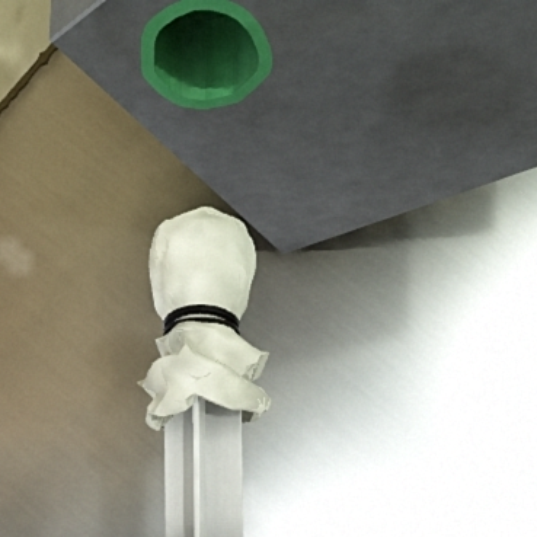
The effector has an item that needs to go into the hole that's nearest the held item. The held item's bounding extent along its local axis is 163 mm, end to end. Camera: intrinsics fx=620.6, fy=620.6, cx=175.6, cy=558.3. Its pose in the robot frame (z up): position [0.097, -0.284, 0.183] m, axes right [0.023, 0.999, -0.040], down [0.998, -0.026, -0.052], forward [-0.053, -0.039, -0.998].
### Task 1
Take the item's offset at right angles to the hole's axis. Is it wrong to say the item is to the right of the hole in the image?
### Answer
No
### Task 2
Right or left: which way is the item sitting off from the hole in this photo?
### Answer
right
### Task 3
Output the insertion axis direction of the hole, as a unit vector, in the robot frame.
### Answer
[-1.00, 0.07, 0.00]
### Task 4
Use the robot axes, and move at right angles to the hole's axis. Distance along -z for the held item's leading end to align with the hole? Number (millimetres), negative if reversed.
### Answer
+4.5
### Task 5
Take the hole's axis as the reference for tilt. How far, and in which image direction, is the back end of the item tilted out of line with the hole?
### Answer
3° to the right
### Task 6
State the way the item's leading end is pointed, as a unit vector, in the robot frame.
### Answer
[-1.00, 0.01, -0.02]
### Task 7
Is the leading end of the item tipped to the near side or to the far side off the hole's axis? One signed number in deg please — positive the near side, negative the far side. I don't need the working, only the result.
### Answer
-1
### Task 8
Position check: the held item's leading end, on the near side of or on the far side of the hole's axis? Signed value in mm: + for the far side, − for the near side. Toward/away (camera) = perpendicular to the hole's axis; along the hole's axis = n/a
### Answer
-4.5
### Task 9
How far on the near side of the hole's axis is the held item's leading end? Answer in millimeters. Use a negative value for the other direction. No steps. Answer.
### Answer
+4.5
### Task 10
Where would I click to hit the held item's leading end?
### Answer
(202, 223)
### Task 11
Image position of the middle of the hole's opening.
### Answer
(205, 59)
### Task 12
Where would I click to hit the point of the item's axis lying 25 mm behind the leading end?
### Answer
(204, 357)
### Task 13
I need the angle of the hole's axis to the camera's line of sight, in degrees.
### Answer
48
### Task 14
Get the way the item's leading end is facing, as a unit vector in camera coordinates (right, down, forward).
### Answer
[-0.01, -1.00, 0.07]
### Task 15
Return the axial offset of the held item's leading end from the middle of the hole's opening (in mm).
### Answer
35.1
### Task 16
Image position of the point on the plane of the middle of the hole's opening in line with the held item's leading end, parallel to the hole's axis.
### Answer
(210, 38)
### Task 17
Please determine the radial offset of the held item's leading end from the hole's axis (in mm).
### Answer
4.6
